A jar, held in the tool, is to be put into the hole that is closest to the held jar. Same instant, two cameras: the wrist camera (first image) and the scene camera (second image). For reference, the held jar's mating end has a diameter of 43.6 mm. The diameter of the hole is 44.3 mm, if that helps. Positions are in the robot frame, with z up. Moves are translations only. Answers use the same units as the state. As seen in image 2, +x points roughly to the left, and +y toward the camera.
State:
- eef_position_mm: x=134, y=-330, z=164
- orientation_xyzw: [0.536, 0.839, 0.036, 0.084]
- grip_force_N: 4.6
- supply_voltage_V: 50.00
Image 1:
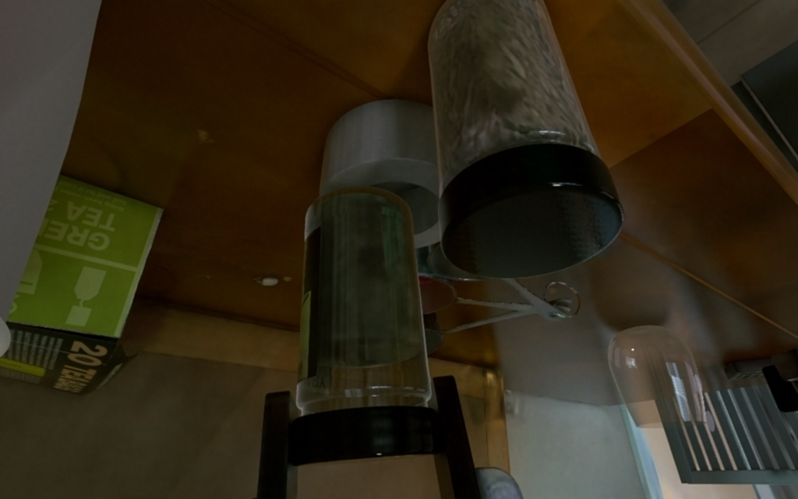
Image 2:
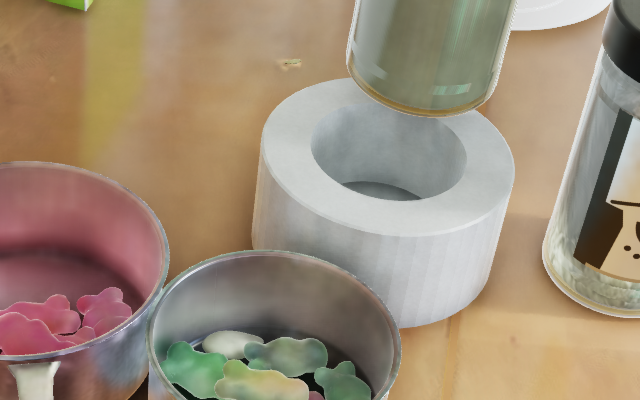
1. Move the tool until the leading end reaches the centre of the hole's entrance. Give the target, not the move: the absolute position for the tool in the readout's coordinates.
x=140, y=-309, z=150
